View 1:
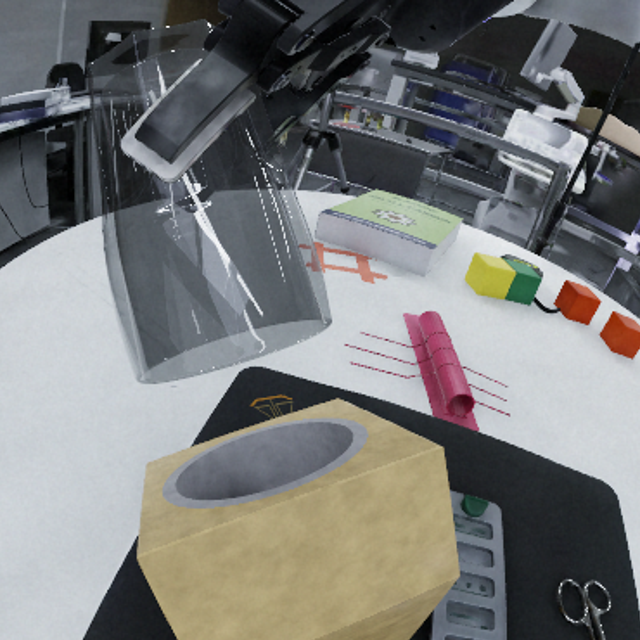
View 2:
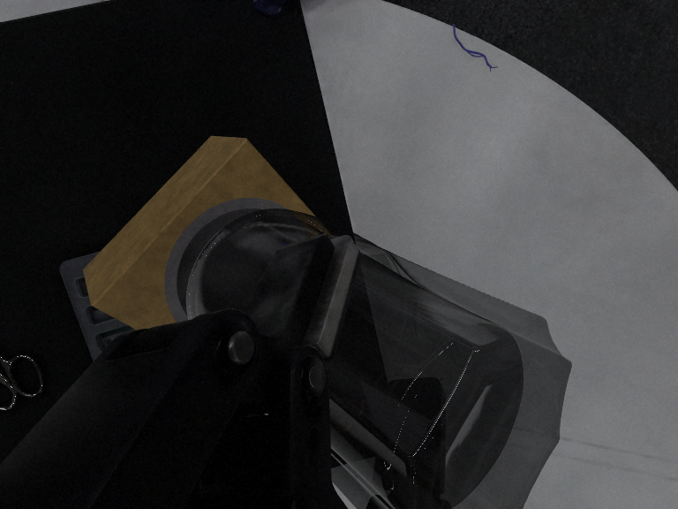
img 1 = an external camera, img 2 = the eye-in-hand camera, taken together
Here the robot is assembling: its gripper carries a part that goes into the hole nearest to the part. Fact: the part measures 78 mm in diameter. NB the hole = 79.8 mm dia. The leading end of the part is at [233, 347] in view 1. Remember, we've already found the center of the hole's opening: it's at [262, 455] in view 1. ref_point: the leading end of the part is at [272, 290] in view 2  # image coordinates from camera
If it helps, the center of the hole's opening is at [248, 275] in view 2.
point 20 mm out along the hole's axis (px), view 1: [249, 412]
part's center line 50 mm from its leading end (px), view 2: [329, 329]
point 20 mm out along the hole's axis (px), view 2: [262, 286]
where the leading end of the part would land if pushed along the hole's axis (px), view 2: [233, 261]
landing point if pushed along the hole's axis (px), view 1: [266, 464]
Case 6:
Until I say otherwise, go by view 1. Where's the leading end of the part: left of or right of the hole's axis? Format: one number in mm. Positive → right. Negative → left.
+0.6
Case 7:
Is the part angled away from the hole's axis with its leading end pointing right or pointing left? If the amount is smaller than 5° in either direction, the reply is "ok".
ok
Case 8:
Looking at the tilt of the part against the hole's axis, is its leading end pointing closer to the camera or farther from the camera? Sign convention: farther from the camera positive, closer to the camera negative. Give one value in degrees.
+4
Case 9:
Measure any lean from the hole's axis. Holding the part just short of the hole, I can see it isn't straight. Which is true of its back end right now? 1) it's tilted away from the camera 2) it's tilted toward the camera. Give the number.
2
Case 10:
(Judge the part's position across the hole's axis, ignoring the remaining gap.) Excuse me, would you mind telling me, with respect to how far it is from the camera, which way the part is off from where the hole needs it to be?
Too near the camera
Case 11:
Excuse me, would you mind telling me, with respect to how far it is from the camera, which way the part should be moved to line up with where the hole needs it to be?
Farther from the camera
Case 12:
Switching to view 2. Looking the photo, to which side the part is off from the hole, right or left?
Left
